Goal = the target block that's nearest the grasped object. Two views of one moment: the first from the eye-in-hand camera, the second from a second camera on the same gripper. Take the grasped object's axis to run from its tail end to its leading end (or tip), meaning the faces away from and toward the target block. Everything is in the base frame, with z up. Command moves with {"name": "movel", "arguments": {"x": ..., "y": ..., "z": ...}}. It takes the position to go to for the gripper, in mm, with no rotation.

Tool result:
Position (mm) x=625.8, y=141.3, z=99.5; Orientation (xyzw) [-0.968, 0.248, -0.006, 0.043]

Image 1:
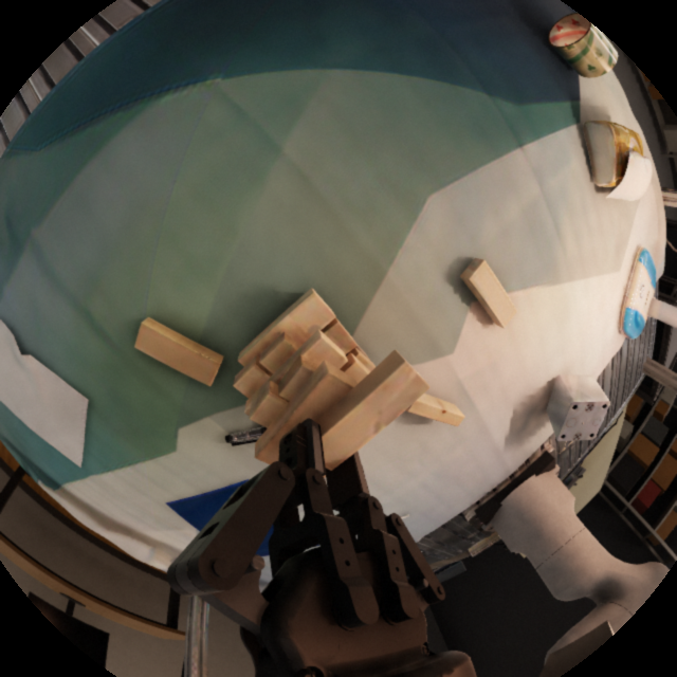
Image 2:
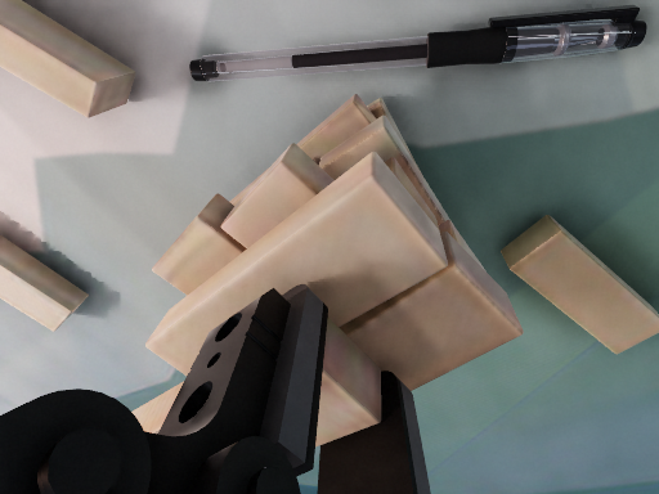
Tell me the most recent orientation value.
[-0.968, 0.248, -0.006, 0.043]

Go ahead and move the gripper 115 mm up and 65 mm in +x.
{"name": "movel", "arguments": {"x": 690.8, "y": 141.3, "z": 214.5}}

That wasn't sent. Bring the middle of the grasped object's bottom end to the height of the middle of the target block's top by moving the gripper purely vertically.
{"name": "movel", "arguments": {"x": 625.8, "y": 141.3, "z": 98.5}}
